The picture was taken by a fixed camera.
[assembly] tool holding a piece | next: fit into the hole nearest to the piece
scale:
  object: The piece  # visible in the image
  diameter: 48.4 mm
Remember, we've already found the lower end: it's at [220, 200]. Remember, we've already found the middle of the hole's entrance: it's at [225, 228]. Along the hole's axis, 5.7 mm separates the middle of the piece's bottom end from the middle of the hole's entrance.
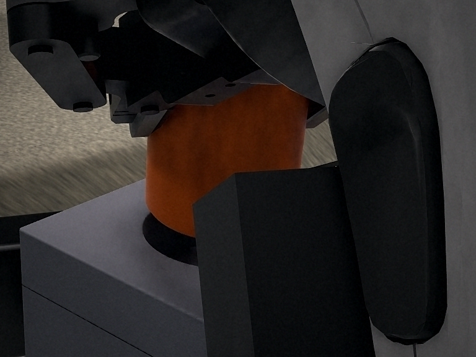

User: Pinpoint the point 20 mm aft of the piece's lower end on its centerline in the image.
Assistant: [224, 146]
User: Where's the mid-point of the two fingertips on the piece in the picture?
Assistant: [222, 97]
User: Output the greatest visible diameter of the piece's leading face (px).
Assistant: 150
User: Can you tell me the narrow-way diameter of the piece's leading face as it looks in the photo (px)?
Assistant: 77
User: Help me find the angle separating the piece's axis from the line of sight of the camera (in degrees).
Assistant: 59
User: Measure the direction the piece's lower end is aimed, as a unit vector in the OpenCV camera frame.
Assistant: [-0.08, 0.87, 0.49]
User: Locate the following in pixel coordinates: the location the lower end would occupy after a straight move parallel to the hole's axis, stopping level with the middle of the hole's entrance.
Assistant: [219, 217]
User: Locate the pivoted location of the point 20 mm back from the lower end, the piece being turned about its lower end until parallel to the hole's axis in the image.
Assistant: [223, 143]
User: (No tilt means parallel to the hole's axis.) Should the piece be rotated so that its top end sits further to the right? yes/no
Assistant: no
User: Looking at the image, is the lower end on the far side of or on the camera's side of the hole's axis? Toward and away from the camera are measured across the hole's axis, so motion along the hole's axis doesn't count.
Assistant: Far side
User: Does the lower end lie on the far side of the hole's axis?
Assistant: Yes
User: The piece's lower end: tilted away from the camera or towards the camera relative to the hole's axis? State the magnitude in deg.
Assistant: 6° away
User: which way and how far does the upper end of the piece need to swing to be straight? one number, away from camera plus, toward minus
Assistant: +6°
